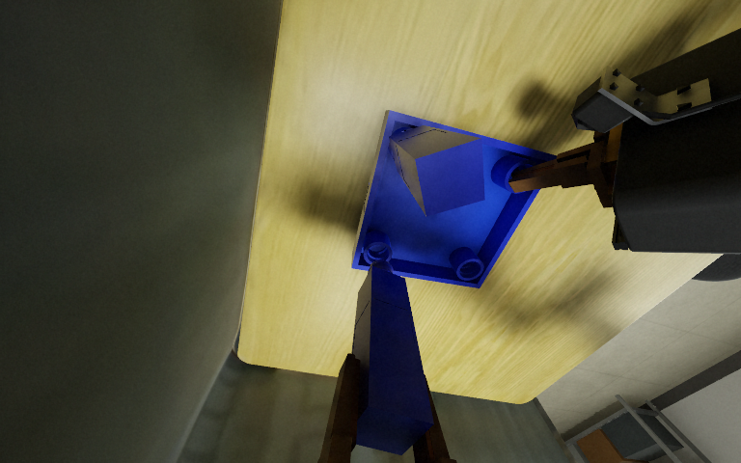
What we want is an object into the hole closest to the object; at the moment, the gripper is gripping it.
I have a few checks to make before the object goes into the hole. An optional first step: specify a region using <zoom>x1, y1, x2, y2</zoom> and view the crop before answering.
<zoom>280, 180, 460, 360</zoom>
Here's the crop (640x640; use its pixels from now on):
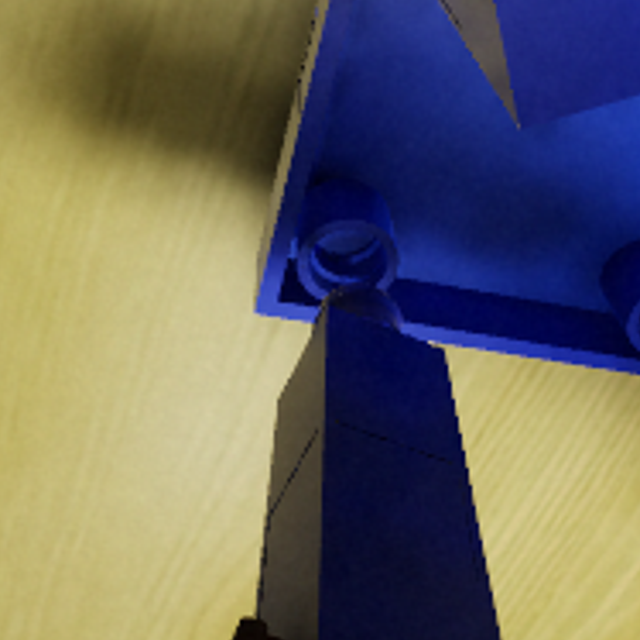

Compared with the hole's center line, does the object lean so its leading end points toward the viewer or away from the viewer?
Away

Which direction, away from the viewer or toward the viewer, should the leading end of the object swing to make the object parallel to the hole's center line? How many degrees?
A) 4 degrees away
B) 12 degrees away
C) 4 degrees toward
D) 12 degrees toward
C

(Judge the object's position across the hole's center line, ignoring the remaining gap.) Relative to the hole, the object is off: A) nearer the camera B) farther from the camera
A

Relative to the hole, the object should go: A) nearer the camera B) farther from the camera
B

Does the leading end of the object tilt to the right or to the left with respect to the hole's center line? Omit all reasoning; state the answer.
Right

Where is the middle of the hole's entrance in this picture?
(348, 263)

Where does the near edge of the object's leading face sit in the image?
(353, 280)

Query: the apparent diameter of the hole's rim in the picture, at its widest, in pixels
80

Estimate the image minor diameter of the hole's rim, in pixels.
66

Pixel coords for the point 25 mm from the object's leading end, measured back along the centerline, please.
(359, 375)

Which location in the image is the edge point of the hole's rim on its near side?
(343, 229)

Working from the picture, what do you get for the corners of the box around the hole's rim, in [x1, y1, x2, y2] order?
[307, 229, 387, 296]

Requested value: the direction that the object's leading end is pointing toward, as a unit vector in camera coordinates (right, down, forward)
[0.02, -0.42, 0.91]

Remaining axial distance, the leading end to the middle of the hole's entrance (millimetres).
34.8 mm

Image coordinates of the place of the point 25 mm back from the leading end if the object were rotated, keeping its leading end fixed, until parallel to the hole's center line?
(366, 381)

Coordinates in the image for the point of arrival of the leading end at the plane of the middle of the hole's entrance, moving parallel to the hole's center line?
(347, 241)
